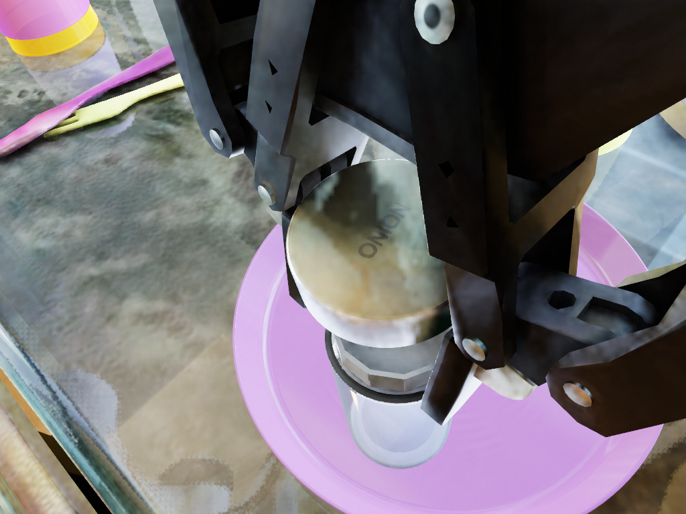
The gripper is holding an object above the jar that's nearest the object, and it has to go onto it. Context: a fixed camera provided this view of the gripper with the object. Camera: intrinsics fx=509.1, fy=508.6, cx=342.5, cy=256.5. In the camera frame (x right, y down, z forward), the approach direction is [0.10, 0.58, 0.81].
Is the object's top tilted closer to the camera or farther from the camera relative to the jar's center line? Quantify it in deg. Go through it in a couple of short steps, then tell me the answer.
If it were straight, the object would be seen about 35° from end-on
It's seen about 32° from end-on
Its top leans 35 - 32 = 3° closer to the camera, so its lower end points farther from the camera
Answer: 3 deg closer
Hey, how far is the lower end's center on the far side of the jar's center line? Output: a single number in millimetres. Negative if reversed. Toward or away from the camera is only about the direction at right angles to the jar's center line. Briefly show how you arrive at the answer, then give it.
Lower end at [387, 262], jar at [395, 316]
Gap along the axis ≈ 29.3 mm
Pushed straight on, it lands at [390, 321]
Its miss has a component of 4.7 px closer to the camera
Scale that way ≈ 3.13 px/mm
Offset = 4.7 / 3.13 = 1.5 mm
Answer: -1.5
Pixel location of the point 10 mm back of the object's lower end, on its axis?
[384, 238]
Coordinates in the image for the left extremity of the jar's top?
[330, 318]
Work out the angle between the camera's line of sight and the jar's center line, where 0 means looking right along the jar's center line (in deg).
29
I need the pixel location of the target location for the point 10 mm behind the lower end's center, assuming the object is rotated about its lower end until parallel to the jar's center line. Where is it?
[386, 236]
